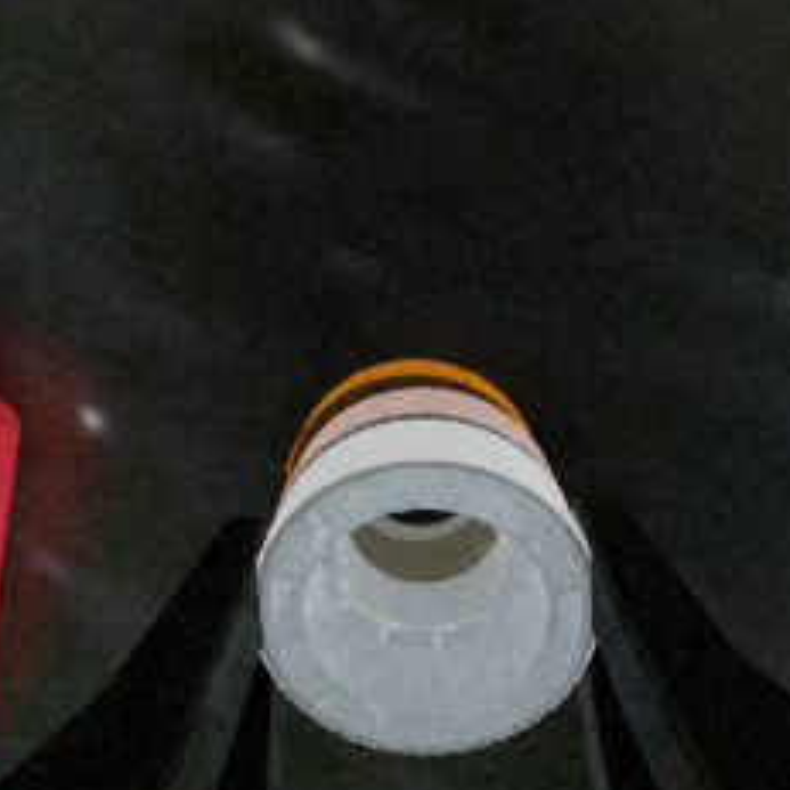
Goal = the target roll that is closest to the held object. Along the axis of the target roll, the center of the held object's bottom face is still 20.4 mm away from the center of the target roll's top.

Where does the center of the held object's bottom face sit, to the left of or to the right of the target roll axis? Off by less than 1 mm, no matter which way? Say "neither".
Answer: neither
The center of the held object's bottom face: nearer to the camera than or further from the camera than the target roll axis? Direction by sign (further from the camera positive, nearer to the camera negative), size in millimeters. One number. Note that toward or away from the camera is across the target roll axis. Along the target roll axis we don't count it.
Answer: -7.2
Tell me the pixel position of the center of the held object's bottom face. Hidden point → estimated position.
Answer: (425, 559)
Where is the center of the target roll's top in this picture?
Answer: (423, 552)
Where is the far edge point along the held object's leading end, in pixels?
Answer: (425, 684)
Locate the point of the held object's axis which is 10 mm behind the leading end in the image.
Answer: (425, 592)
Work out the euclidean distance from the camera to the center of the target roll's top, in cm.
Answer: 13.4 cm
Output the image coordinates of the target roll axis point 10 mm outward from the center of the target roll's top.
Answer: (423, 579)
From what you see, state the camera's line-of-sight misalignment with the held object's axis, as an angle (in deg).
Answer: 22.4°
